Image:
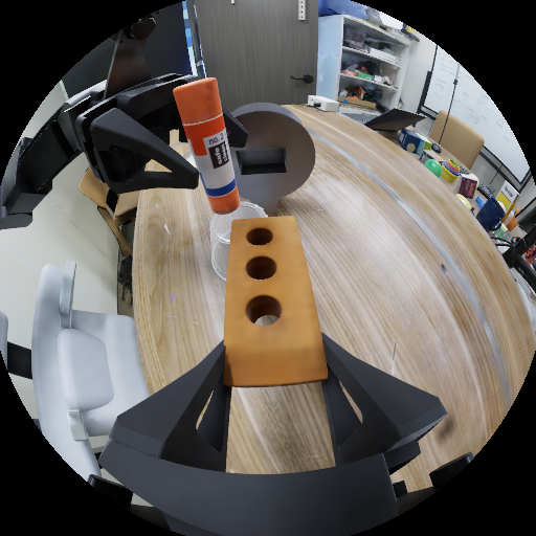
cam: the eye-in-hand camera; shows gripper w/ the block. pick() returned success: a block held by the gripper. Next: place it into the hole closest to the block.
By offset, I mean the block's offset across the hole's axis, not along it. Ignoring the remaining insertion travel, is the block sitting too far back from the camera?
Yes.
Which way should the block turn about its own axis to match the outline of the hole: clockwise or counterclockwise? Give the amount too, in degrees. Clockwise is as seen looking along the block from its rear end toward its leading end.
counterclockwise, 1°
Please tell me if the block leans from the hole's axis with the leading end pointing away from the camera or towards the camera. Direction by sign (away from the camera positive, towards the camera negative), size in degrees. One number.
7
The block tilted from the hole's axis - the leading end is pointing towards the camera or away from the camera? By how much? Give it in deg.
away, 7°
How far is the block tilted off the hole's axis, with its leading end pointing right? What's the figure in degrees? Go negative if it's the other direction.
-1
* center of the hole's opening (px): (262, 161)
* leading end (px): (265, 230)
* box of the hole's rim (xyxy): [235, 147, 287, 175]
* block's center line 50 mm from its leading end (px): (268, 280)
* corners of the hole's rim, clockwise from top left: (235, 150), (287, 147), (286, 172), (239, 175)
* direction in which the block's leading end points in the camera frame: [-0.05, -0.80, 0.60]
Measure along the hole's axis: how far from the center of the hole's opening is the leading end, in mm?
Unclear from this far: probably 83 to 107 mm. A closer look would help.
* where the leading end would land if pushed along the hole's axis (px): (262, 170)
